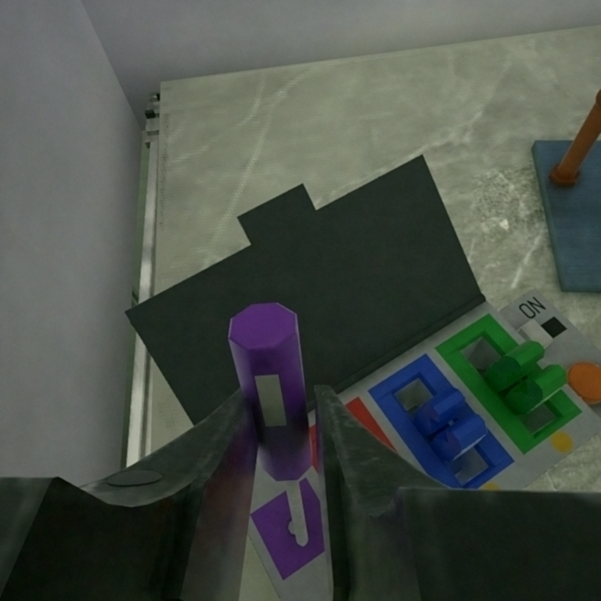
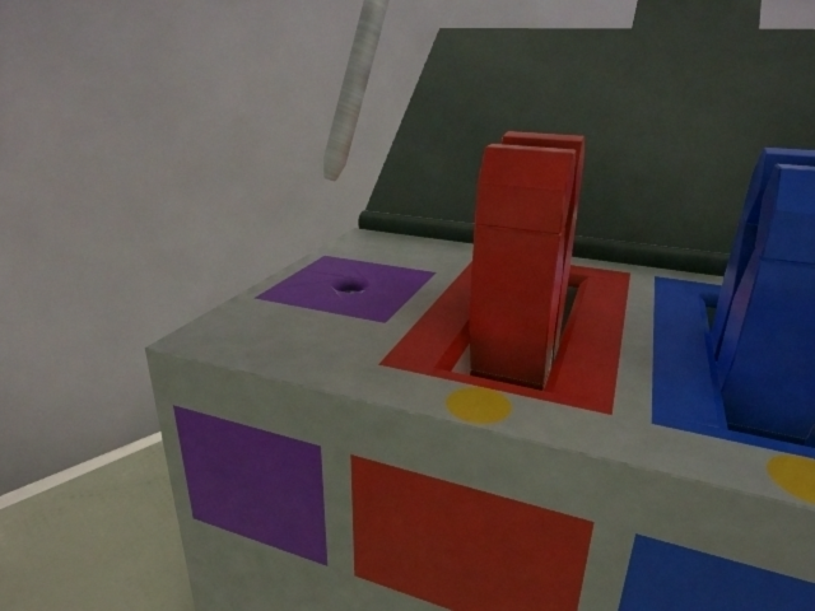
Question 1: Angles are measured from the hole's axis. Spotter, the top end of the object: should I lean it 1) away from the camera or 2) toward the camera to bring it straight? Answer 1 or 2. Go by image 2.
2

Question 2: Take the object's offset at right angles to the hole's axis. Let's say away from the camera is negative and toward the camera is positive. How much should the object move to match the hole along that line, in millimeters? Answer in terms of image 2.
-9 mm

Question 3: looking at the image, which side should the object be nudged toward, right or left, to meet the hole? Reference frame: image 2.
right

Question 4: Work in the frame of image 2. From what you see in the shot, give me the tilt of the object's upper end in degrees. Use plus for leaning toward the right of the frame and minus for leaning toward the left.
17°

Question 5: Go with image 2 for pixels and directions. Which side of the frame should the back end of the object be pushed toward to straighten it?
Left

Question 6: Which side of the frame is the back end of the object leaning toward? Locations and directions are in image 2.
Right
